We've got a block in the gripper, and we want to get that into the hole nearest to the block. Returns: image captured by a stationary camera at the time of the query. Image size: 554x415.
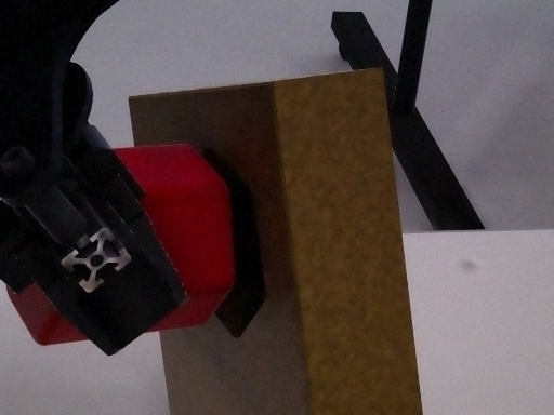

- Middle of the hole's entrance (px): (222, 242)
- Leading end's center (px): (199, 233)
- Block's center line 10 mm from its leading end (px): (160, 237)
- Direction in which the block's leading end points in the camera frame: [0.88, -0.08, 0.47]
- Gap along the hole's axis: 5.7 mm
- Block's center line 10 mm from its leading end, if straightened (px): (160, 240)
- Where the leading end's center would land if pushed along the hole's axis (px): (221, 230)
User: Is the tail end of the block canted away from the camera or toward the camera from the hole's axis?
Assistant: Toward
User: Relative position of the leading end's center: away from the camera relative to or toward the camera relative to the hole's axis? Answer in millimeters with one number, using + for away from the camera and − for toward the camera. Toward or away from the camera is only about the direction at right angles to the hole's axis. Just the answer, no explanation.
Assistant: -1.0
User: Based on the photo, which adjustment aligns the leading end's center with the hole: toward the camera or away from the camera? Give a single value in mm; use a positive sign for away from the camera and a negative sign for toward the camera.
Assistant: 1.0
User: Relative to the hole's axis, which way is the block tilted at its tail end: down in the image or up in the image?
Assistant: Up
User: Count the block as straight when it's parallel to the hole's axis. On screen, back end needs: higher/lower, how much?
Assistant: Lower, 4°
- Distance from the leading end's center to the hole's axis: 3.1 mm
